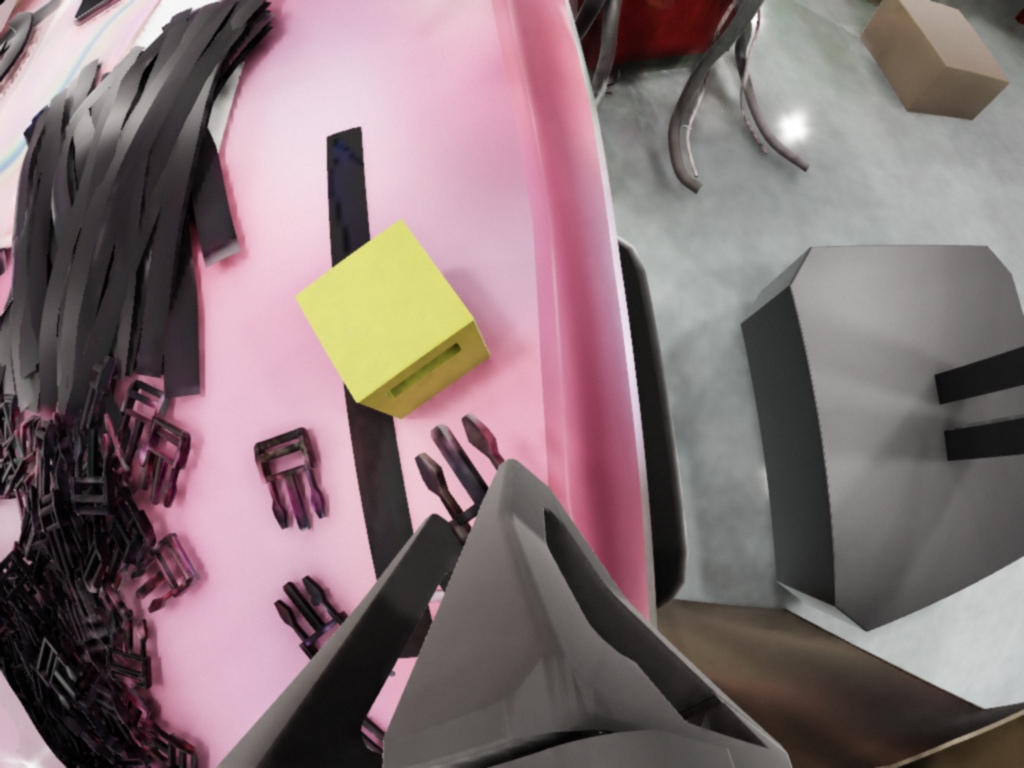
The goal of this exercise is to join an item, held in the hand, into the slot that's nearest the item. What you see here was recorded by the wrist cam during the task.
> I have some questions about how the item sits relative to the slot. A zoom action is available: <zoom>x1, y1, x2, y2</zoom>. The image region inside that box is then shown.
<zoom>260, 240, 520, 500</zoom>
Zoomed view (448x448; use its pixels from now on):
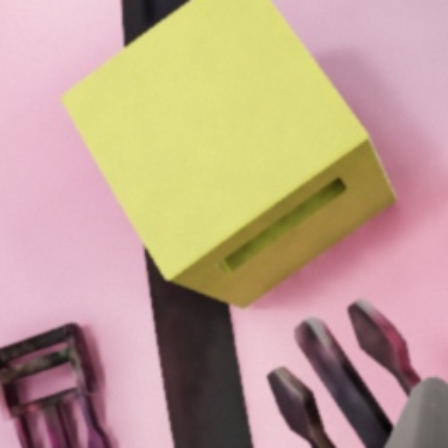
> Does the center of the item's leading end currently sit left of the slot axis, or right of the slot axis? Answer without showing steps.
Left
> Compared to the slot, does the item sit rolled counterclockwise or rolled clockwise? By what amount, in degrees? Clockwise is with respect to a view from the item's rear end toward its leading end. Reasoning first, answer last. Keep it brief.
Across its leading end, its midline runs from (294, 332) to (314, 314)
Matched to the slot, that would run from (292, 331) to (316, 315)
So it's rolled about 21° counterclockwise
Answer: Counterclockwise, 21 degrees
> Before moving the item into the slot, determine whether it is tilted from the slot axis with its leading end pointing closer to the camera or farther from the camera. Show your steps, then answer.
If it were straight, the item would be seen about 79° from end-on
It's seen about 76° from end-on
Its rear end leans 79 - 76 = 3° closer to the camera, so its leading end points farther from the camera
Answer: Farther
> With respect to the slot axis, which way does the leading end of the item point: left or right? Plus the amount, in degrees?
Right, 1 degree
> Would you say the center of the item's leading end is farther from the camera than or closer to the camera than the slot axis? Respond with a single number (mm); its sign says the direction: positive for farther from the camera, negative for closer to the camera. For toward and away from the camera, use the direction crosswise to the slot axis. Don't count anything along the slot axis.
-19.5
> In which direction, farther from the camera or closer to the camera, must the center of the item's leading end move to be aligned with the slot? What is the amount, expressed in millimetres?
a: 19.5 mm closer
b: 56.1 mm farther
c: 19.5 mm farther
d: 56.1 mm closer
c
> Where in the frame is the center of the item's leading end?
(304, 323)
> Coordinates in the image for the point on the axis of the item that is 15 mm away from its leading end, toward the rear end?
(363, 412)
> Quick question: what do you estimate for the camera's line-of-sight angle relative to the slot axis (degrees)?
73 degrees
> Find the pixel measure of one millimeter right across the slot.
6.0
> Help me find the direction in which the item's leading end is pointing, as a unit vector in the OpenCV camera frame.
[-0.56, -0.79, 0.24]
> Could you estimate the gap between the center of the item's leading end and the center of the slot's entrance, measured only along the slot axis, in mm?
19.5 mm
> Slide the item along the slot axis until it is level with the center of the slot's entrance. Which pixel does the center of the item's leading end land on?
(231, 213)
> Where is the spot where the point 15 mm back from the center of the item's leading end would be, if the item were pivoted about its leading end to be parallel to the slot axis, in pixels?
(365, 412)
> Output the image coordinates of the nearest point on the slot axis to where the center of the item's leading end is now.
(347, 322)
